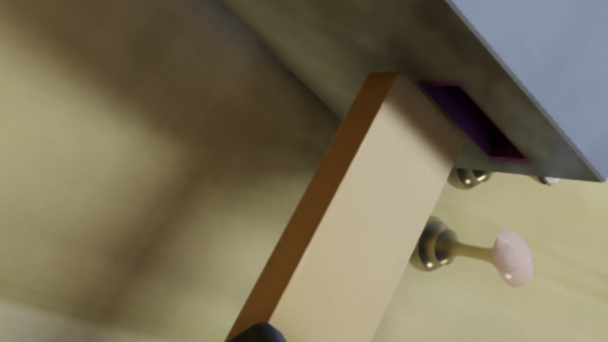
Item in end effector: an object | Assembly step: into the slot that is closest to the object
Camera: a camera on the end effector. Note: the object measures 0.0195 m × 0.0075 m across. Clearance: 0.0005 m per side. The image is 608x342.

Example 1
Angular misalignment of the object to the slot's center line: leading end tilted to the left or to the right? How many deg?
Left, 2°
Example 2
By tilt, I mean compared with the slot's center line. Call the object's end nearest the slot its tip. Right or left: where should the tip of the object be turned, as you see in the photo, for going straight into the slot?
right
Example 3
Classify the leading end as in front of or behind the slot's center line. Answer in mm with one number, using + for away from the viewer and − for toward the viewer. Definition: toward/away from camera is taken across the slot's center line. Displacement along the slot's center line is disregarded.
-1.4
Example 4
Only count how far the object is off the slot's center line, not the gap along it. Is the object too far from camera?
No
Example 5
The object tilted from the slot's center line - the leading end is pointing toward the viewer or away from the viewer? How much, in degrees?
Away, 3°
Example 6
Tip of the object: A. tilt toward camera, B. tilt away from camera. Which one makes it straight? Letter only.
A
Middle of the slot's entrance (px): (474, 122)
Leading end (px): (418, 105)
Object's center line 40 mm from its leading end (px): (311, 318)
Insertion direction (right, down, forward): [0.48, -0.81, 0.35]
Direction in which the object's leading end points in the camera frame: [0.44, -0.80, 0.40]
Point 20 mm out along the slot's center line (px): (421, 223)
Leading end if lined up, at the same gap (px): (467, 135)
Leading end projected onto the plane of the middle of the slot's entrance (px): (425, 92)
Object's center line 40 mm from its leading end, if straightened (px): (301, 316)
